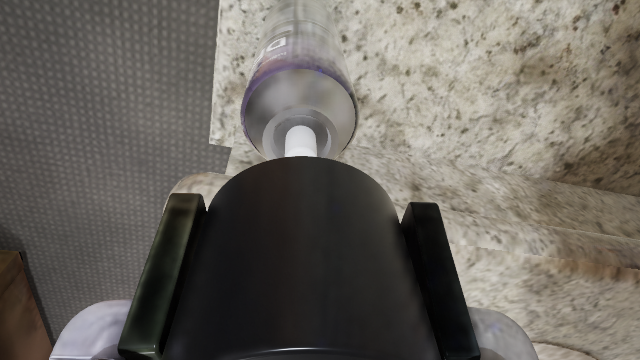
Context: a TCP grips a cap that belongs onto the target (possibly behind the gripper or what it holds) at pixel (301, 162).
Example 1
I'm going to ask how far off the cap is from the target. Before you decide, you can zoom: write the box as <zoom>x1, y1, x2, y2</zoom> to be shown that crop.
<zoom>190, 0, 520, 330</zoom>
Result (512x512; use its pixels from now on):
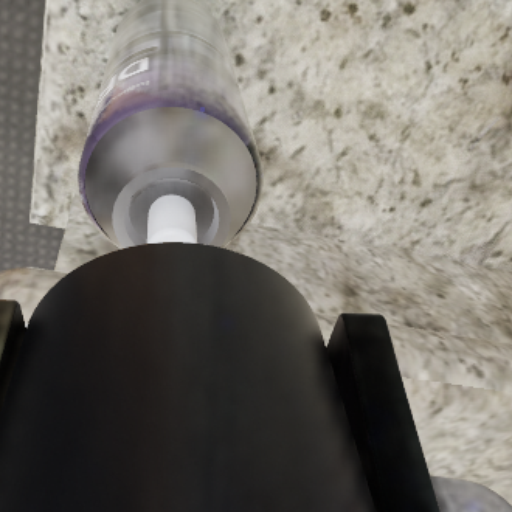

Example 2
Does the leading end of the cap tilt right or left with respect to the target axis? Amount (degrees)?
0°

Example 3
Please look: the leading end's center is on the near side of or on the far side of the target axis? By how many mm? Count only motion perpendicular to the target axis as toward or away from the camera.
3.8 mm to the near side

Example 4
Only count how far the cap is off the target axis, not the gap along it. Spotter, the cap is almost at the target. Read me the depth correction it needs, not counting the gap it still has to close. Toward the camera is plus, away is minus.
-3.8 mm

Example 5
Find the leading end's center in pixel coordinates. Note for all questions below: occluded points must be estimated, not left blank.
(174, 365)

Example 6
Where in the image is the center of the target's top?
(172, 252)

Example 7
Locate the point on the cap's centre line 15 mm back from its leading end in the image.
(175, 435)

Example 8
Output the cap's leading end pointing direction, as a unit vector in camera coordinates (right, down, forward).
[-0.04, -0.59, 0.81]

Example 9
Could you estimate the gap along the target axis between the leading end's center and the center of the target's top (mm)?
40.6

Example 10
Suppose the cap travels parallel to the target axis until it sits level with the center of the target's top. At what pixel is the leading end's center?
(173, 238)

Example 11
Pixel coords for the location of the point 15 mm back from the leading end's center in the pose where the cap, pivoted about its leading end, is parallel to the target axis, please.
(175, 436)

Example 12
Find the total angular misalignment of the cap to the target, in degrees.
1
